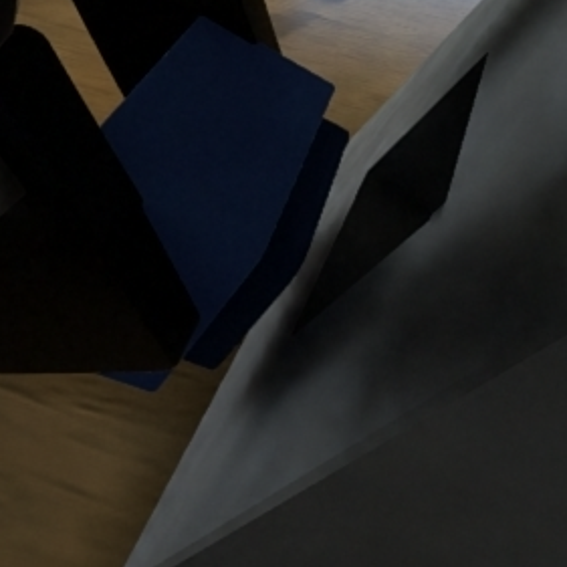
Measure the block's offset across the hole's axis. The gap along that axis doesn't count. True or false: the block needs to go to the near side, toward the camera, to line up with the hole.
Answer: True
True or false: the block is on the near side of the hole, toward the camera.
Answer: False
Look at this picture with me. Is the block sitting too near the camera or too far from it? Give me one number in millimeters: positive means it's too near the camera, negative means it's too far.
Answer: -6 mm
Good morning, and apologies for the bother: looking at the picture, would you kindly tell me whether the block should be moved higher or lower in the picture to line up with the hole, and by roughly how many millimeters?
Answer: Higher, by 14 mm
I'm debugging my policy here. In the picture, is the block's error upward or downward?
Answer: Downward
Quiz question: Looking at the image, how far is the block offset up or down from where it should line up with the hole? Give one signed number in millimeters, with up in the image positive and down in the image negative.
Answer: -14 mm
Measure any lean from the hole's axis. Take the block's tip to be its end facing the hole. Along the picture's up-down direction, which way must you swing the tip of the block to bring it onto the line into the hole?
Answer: Downward
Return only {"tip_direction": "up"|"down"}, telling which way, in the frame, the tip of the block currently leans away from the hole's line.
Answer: {"tip_direction": "up"}
